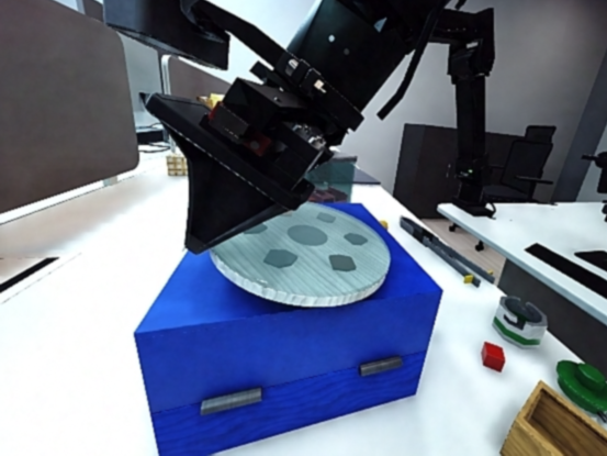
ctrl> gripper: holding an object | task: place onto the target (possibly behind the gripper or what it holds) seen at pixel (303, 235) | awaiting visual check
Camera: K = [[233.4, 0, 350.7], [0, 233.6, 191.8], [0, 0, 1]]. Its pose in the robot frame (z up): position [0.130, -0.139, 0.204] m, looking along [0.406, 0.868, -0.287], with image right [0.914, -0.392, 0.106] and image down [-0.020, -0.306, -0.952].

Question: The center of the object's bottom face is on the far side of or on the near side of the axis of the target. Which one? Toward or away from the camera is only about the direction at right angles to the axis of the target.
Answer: near side
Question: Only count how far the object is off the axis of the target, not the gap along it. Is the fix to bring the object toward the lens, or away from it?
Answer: Away from the lens, 33 mm.
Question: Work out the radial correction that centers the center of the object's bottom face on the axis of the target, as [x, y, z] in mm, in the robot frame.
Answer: [5.7, 32.4, 0.0]
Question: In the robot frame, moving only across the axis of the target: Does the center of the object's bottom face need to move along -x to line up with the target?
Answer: no
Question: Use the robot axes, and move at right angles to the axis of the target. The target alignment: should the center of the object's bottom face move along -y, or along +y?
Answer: +y
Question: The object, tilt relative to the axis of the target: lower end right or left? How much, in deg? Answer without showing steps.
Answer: 9 degrees left
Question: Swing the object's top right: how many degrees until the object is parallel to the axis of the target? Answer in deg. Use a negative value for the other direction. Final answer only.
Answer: -9
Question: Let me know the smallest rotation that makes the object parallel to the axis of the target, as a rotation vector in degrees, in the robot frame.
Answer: [-3, -9, 0]
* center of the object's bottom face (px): (306, 242)
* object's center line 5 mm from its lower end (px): (307, 236)
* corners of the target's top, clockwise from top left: (218, 202), (361, 202), (444, 290), (131, 334)
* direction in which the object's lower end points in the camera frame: [-0.26, 0.93, 0.26]
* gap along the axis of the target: 12 mm
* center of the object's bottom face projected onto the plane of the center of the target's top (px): (305, 256)
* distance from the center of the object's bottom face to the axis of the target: 33 mm
